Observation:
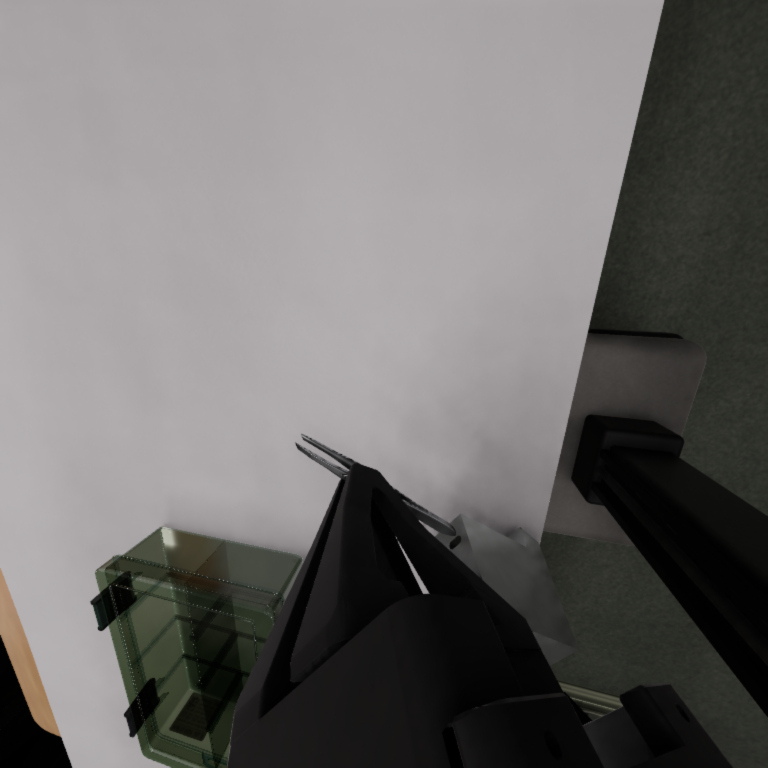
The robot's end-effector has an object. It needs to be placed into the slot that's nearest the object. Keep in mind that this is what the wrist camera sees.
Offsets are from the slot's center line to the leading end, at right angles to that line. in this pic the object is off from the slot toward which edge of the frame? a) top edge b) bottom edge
a
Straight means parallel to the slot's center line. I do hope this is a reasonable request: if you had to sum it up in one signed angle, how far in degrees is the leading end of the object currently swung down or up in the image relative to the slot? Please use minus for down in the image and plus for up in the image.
-4°
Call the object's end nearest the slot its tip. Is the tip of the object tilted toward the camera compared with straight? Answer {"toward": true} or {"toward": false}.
{"toward": true}
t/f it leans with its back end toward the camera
false
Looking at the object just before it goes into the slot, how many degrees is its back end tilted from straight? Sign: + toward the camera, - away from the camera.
-6°
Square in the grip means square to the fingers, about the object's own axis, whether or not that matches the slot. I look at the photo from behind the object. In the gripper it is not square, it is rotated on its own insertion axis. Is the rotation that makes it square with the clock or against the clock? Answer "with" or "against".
against
